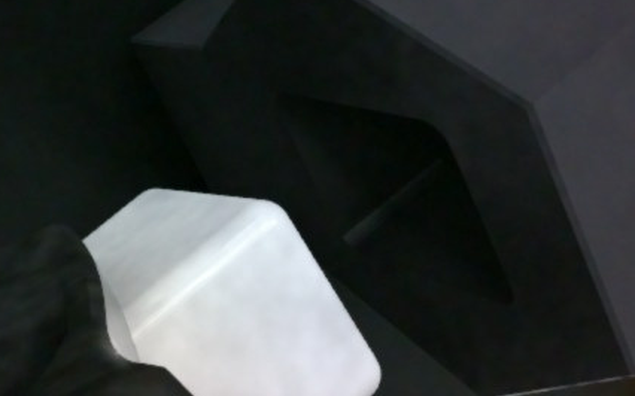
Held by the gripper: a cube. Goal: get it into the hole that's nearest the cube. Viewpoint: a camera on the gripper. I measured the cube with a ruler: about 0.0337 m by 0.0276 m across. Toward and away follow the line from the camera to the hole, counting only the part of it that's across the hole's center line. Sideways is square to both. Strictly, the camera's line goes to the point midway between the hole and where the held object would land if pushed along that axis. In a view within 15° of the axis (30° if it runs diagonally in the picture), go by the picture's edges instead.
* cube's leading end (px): [266, 272]
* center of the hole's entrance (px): [387, 193]
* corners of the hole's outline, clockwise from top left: [268, 89], [440, 123], [521, 311], [346, 248]
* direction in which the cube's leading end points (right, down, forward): [0.76, -0.59, 0.28]
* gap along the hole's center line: 22.2 mm
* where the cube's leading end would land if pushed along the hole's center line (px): [392, 169]
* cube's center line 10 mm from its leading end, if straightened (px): [206, 320]

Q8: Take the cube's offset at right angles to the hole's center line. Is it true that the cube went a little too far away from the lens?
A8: No

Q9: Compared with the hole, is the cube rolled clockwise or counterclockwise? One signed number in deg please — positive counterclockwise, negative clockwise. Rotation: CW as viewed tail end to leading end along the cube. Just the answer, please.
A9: +9

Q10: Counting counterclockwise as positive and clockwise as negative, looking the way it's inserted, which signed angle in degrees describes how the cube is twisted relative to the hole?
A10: 9°

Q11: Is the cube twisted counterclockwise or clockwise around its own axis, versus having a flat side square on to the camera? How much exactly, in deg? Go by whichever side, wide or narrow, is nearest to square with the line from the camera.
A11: 24° clockwise
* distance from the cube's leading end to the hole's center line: 6.0 mm
